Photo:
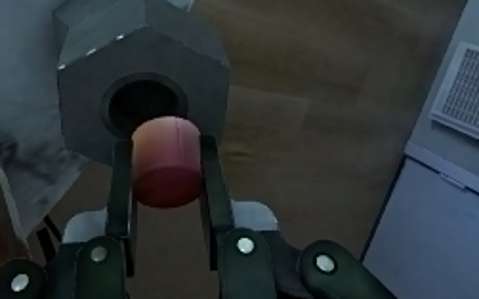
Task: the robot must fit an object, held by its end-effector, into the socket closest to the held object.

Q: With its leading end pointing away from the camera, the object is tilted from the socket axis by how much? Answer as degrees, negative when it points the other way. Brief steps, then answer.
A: If it were straight, the object would be seen about 42° from end-on
It's seen about 52° from end-on
Its tail end leans 52 - 42 = 10° further from the camera, so its leading end points nearer to the camera
Answer: -10
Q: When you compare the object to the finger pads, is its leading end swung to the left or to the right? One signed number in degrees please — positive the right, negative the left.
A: -1
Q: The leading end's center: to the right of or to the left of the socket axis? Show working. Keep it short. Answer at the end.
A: Leading end at [165, 139], socket at [144, 110]
Gap along the axis ≈ 18.7 mm
Pushed straight in, it lands at [162, 107]
Its miss has a component of 18.5 px to the right
Scale that way ≈ 2.5 px/mm
Offset = 18.5 / 2.5 = 7.4 mm
Answer: right
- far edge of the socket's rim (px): [146, 137]
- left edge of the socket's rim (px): [108, 112]
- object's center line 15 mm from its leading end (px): [168, 177]
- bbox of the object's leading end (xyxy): [131, 116, 200, 161]
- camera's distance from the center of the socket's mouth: 16.9 cm
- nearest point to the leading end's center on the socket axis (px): [145, 142]
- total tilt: 10°
